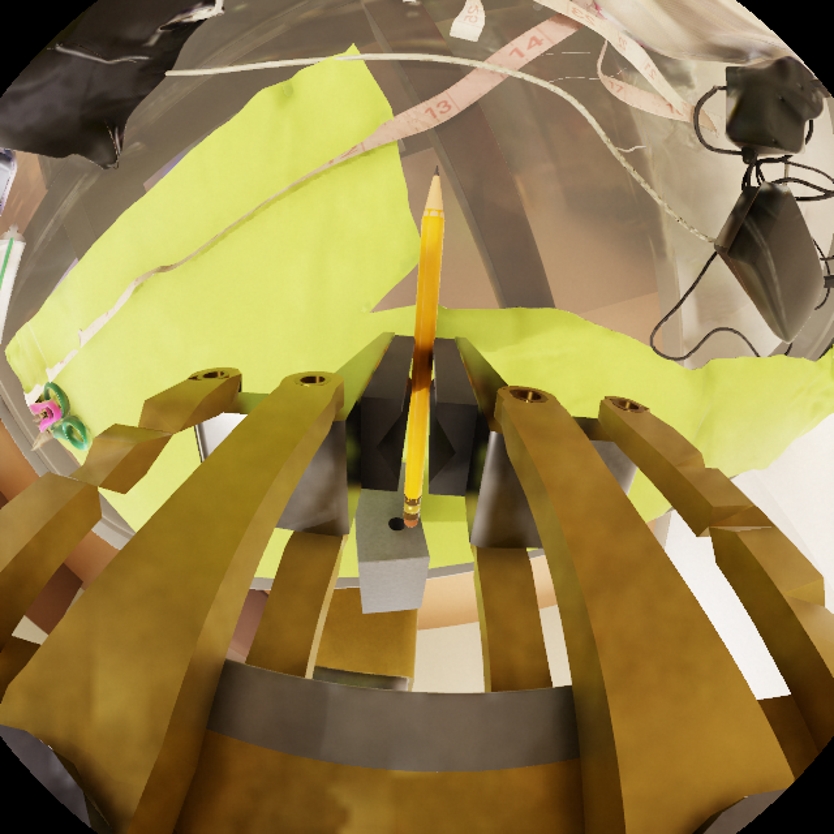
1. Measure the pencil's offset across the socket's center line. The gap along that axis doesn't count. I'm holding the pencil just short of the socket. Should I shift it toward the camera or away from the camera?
I should shift it away from the camera.

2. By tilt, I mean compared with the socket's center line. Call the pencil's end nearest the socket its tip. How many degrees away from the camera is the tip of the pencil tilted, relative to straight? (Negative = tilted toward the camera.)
-7°

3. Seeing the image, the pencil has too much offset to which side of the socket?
The right

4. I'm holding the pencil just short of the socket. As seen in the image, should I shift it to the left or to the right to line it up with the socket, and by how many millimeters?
To the left, 6.3 mm
